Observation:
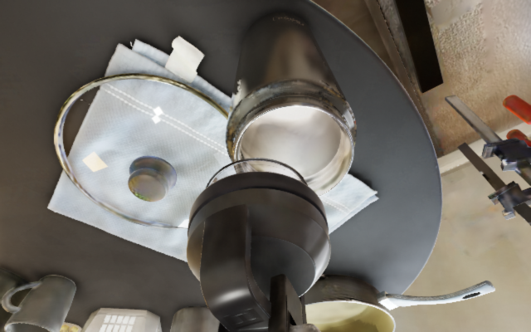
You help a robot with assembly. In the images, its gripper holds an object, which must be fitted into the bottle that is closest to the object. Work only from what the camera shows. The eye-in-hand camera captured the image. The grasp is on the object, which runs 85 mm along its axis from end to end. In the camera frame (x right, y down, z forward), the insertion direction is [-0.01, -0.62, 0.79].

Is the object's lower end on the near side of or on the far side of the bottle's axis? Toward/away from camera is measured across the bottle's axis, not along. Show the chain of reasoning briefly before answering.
Leading end at [257, 200], bottle at [293, 159]
Gap along the axis ≈ 8.0 mm
Pushed straight in, it lands at [257, 192]
Its miss has a component of 31.0 px to the far side
Scale that way ≈ 1.21 px/mm
Offset = 31.0 / 1.21 = 25.6 mm
=> far side
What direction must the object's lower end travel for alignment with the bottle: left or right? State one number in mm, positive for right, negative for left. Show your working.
Leading end at [257, 200], bottle at [293, 159]
Gap along the axis ≈ 8.0 mm
Pushed straight in, it lands at [257, 192]
Its miss has a component of 37.1 px left
Scale that way ≈ 1.57 px/mm
Offset = 37.1 / 1.57 = 23.6 mm
=> 23.6
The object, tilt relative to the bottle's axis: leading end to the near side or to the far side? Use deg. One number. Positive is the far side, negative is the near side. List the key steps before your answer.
If it were straight, the object would be seen about 44° from end-on
It's seen about 42° from end-on
Its tail end leans 44 - 42 = 2° to the near side, so its leading end points to the far side
=> 2
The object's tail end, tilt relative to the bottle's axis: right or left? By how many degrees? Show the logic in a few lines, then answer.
Leading end at [257, 200]
50 mm back along its center line: [259, 266]
If it were straight, that would be at [255, 269]
The difference has a component of 3.7 px right
At about 1.96 px/mm, that's 3.7 / 1.96 = 1.9 mm
Its tail end leans asin(1.9 / 50) = 2° that way, so its leading end points left
=> right, 2 degrees
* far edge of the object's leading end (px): [260, 236]
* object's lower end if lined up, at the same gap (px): [294, 167]
